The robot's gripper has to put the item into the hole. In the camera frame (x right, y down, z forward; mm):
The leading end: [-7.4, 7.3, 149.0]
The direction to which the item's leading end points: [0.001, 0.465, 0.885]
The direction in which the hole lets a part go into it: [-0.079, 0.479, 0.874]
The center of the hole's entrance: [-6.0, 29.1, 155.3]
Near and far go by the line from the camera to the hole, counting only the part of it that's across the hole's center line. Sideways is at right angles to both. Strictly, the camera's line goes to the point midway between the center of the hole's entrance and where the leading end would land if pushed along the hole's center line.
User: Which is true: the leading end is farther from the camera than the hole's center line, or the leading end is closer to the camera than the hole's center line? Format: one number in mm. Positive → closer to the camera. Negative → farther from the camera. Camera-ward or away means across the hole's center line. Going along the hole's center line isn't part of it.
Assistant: -15.8
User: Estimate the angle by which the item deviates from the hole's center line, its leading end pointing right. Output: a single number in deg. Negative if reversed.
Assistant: +5
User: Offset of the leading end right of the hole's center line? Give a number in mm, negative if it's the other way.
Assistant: -4.0
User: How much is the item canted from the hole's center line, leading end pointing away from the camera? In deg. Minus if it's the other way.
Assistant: +1
